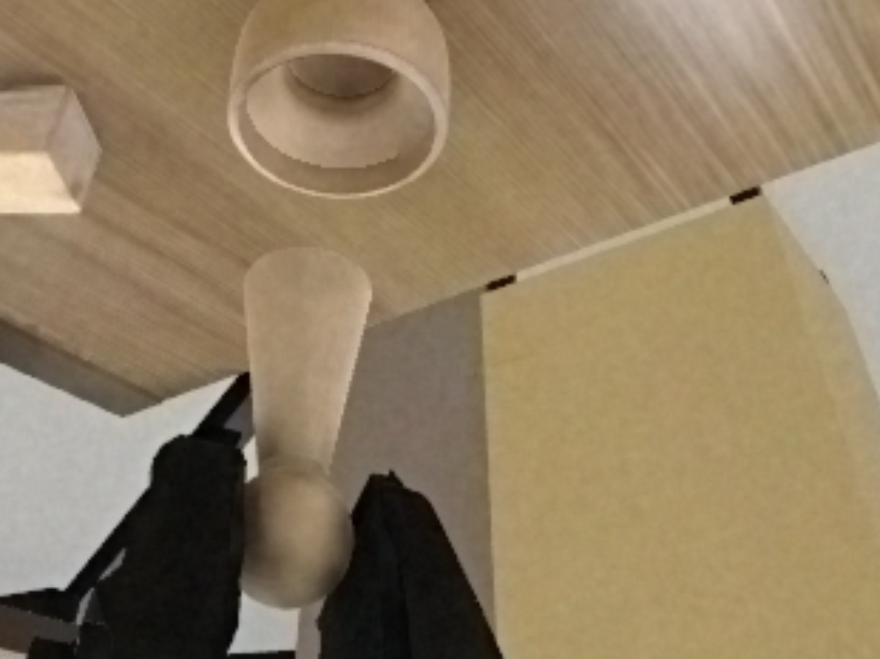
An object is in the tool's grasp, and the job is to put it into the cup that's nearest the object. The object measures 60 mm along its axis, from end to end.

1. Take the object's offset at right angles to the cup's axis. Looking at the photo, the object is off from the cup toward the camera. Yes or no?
No

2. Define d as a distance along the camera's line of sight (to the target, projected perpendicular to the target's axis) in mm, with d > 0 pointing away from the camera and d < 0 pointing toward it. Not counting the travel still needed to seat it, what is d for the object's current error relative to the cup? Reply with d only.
7.1

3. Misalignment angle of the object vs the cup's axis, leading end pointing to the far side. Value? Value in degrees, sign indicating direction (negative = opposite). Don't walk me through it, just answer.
8

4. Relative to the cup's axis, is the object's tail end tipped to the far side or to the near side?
Near side

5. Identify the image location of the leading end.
[307, 289]

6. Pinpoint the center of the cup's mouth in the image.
[335, 129]

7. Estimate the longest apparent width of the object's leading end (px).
128 px

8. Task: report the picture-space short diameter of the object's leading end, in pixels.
83 px

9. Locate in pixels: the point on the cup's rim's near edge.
[344, 53]

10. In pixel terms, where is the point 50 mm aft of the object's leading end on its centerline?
[286, 539]

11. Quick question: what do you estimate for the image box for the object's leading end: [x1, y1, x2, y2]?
[244, 244, 371, 328]

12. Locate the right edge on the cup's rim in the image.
[434, 139]

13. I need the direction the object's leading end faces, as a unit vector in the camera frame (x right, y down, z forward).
[0.07, -0.71, 0.70]

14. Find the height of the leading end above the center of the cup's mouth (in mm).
36.6 mm

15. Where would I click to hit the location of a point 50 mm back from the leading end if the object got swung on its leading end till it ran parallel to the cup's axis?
[278, 554]

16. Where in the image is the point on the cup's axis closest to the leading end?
[322, 270]

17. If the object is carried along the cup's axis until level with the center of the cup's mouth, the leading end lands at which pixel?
[322, 151]
